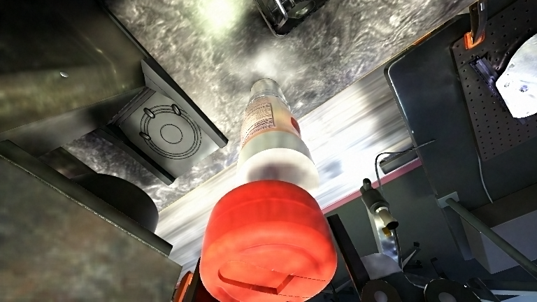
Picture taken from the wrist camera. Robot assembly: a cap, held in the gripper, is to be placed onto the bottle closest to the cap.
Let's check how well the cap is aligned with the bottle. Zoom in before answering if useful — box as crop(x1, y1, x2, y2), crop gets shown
crop(120, 92, 330, 302)
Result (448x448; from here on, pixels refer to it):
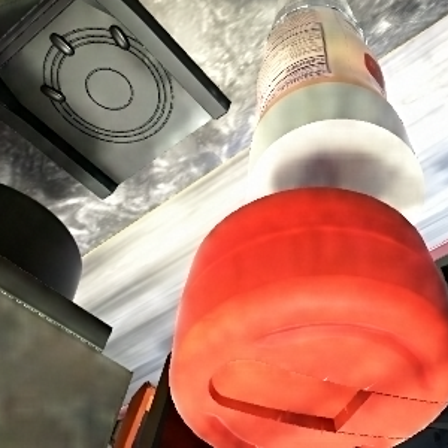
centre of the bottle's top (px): (336, 202)
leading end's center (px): (311, 286)
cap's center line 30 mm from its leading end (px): (317, 388)
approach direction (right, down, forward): [-0.03, -0.47, 0.88]
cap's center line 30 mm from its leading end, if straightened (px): (314, 389)
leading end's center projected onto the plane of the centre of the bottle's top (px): (309, 217)
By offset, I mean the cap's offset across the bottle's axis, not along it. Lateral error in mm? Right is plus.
-10.2 mm
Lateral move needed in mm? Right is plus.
10.2 mm
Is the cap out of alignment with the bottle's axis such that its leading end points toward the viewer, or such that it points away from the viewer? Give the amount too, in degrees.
0°
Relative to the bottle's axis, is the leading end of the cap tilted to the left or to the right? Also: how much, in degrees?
left, 1°
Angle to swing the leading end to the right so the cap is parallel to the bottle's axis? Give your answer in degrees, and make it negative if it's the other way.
1
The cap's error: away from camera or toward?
Away from the camera.
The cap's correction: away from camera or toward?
Toward the camera.
